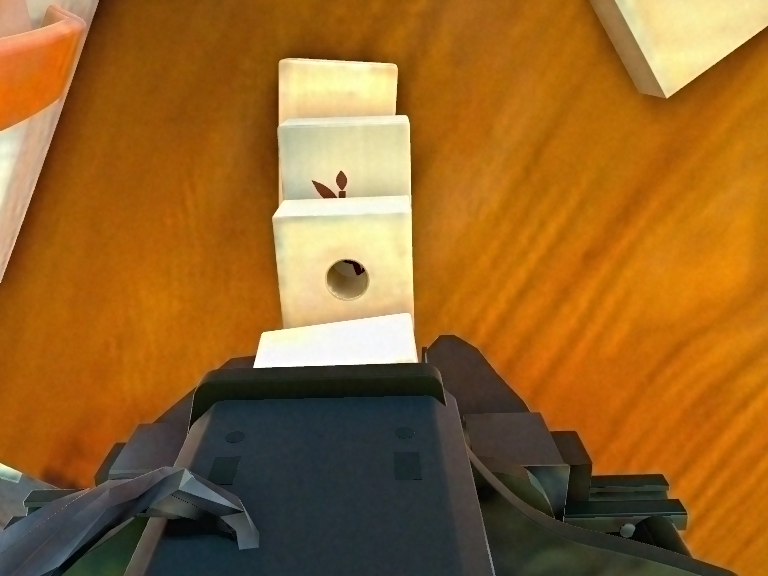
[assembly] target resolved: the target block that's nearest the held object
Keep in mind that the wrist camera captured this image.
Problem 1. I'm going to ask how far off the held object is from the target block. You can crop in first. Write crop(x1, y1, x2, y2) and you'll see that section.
crop(130, 20, 570, 460)
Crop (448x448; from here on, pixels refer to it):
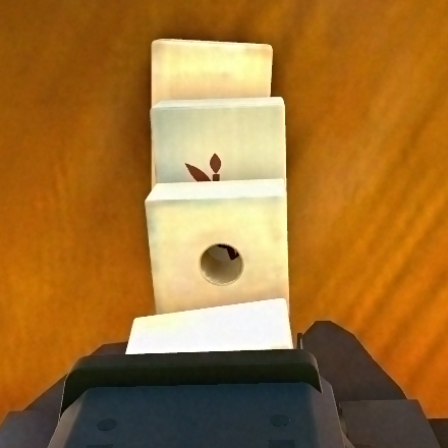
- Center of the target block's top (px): [219, 261]
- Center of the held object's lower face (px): [221, 365]
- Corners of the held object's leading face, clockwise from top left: [133, 317], [285, 296], [302, 409], [164, 426]
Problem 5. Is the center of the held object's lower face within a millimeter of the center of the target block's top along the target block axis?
No
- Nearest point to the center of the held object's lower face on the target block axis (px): [214, 285]
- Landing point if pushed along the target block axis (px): [225, 335]
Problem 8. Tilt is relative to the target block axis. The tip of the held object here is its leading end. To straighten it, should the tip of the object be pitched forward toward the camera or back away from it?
The tip should be pitched back away from the camera.
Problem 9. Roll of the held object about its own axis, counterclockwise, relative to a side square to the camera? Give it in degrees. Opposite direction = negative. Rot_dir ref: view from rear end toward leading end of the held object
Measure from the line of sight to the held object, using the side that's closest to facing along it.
+12
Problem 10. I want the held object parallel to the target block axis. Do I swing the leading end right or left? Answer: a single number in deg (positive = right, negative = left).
+3
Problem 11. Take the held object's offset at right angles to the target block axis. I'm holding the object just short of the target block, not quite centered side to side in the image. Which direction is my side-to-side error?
Rightward.
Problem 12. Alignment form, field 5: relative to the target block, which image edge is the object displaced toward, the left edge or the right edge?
Right edge
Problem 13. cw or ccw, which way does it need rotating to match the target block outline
cw
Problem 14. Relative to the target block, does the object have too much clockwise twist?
No.
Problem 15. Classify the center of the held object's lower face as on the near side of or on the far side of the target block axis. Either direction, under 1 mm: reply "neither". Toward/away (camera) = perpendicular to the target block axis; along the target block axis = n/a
Far side
